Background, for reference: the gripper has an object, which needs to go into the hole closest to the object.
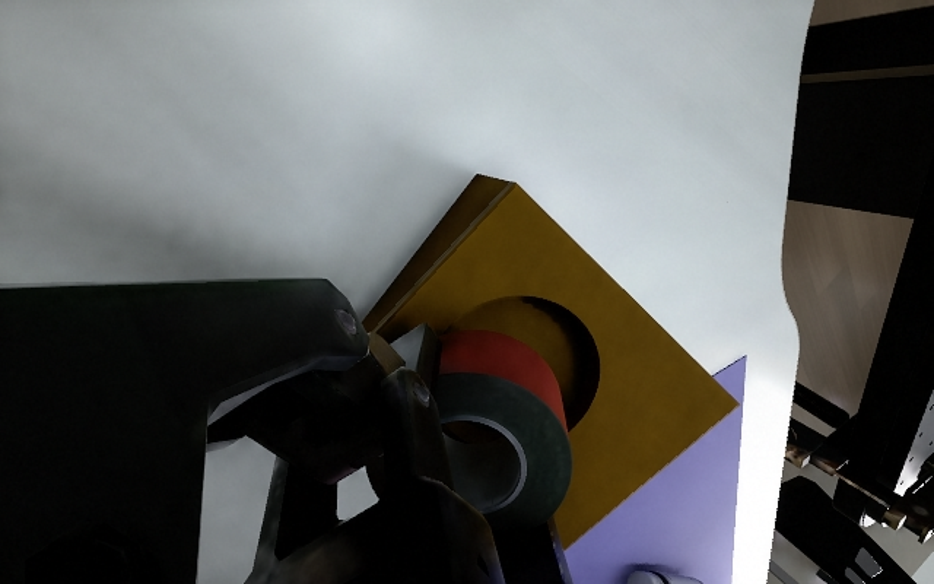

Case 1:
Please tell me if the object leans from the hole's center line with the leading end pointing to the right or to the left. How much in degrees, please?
6.0 degrees right

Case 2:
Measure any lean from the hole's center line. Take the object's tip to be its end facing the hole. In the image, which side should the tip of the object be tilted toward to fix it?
Left

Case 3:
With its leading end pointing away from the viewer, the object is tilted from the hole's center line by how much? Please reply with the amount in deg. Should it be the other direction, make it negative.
-3.0

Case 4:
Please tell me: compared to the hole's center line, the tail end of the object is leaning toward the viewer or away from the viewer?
Away

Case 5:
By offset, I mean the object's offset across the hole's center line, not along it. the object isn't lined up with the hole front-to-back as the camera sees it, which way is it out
back, away from the camera

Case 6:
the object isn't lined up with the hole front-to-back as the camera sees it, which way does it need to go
forward, toward the camera
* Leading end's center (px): (474, 407)
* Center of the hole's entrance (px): (514, 378)
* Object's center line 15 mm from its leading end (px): (470, 439)
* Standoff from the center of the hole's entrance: 5.6 mm
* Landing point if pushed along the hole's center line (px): (473, 398)
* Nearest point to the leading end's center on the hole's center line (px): (516, 386)
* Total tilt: 6.7 degrees
